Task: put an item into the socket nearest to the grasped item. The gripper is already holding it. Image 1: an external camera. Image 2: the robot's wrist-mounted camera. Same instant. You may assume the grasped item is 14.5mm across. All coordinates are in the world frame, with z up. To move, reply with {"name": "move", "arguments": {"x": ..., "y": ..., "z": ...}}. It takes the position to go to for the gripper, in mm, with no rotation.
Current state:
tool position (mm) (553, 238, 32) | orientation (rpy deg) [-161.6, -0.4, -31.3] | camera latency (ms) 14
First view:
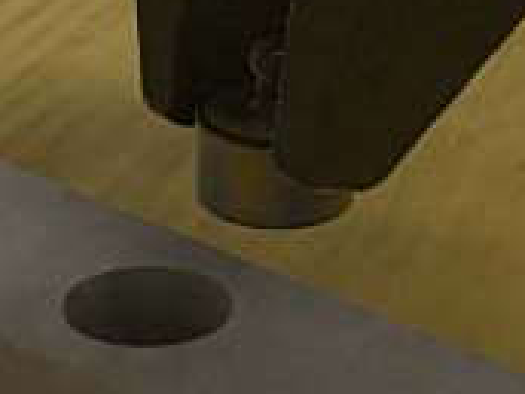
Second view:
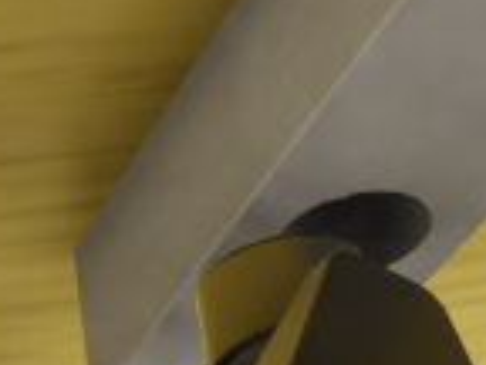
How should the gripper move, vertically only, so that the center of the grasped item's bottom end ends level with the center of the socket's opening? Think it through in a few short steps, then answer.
Now at (553, 238, 32)
Move by (0, 0, -8)
x: 553 + 0 = 553
y: 238 + 0 = 238
z: 32 - 8 = 24
=> {"name": "move", "arguments": {"x": 553, "y": 238, "z": 24}}
